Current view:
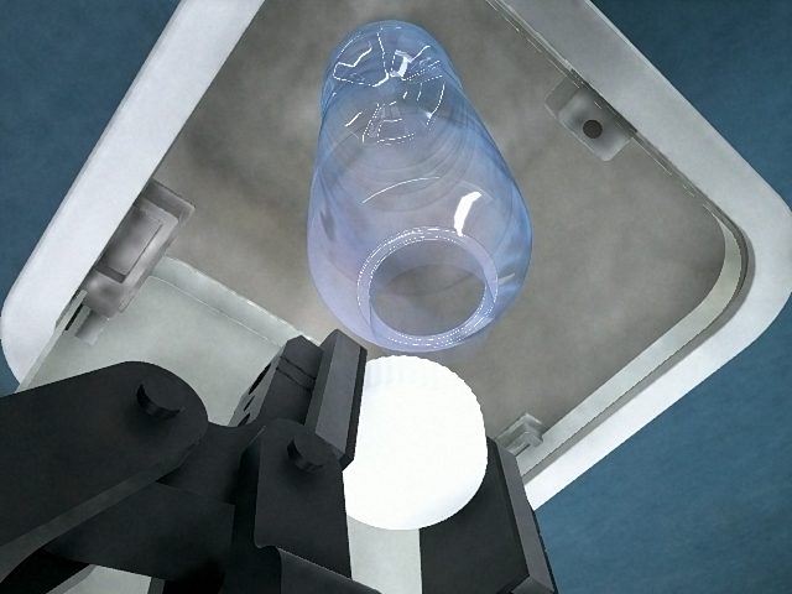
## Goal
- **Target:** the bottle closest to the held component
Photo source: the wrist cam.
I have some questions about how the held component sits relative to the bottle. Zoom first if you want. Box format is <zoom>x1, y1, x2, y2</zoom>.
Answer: <zoom>240, 140, 630, 530</zoom>
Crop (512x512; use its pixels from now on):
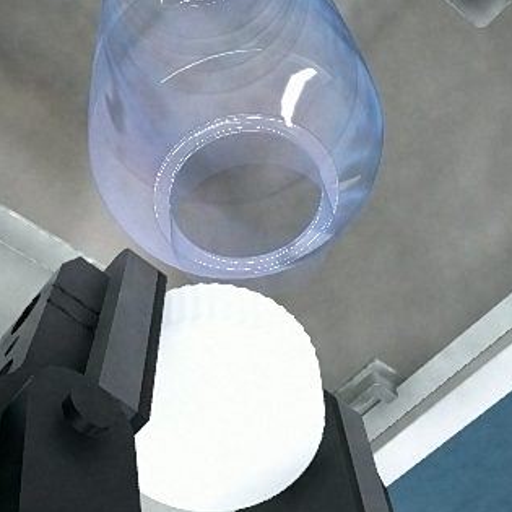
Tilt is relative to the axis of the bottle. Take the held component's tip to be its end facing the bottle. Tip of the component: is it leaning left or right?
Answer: Right.
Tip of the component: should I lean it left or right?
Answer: Left.
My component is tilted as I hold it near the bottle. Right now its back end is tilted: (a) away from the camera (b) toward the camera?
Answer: b
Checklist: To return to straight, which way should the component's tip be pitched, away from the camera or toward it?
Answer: The tip should be pitched 11.1° toward the camera.
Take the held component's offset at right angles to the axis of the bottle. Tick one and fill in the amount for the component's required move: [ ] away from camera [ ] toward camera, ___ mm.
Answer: Toward camera, 12.8 mm
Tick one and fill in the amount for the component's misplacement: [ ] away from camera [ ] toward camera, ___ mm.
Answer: Away from camera, 12.8 mm
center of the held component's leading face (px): [210, 378]
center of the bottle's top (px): [246, 200]
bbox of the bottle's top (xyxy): [152, 115, 340, 275]
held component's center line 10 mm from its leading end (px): [210, 420]
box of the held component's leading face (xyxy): [102, 282, 318, 466]
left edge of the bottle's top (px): [153, 214]
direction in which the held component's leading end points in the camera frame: [0.01, -0.38, 0.93]
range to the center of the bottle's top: 13.9 cm
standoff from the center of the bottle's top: 26.2 mm
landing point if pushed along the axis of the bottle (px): [199, 270]
